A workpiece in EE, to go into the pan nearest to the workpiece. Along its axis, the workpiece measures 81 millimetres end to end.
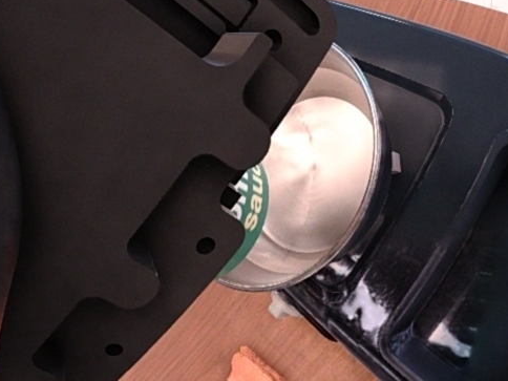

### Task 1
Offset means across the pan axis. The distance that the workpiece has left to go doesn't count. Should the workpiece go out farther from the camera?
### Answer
No
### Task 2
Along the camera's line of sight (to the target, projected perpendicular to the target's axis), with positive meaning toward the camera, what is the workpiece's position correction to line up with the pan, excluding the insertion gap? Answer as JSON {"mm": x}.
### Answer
{"mm": 7.0}
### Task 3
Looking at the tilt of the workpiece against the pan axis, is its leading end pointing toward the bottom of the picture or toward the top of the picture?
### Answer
Down
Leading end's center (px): [203, 210]
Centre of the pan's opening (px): [253, 154]
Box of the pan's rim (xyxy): [170, 35, 372, 284]
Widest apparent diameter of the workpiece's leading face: 152 px
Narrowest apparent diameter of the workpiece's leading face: 110 px
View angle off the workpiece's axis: 44°
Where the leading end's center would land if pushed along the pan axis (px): [226, 214]
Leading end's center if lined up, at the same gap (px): [232, 147]
